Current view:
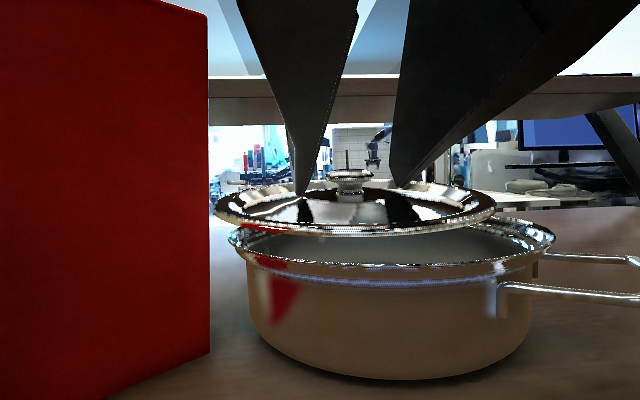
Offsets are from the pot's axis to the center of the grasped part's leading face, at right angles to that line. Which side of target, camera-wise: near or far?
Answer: Far.

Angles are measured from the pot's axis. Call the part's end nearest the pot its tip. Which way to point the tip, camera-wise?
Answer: Toward the camera.

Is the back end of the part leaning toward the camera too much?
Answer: Yes

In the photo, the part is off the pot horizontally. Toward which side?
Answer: The left side
